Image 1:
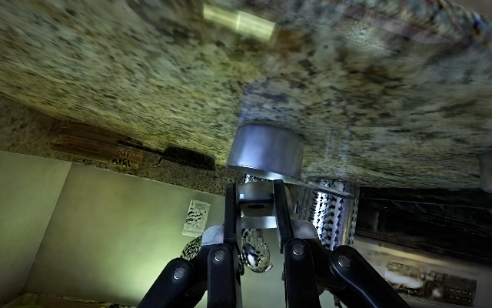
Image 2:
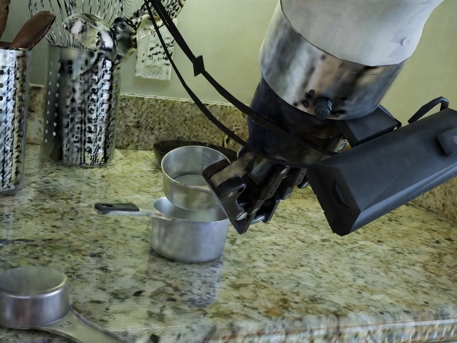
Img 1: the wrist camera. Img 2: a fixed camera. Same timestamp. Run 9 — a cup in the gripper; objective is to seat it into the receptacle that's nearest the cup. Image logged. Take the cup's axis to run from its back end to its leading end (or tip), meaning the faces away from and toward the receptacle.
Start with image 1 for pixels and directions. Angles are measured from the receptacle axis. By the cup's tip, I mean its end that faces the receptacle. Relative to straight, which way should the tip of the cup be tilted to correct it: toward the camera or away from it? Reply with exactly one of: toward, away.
toward
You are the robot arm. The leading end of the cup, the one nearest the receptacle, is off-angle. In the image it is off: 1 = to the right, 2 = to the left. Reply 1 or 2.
2
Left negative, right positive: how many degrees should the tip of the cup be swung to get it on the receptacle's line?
14.3°
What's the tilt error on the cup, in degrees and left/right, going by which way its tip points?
14.3° left
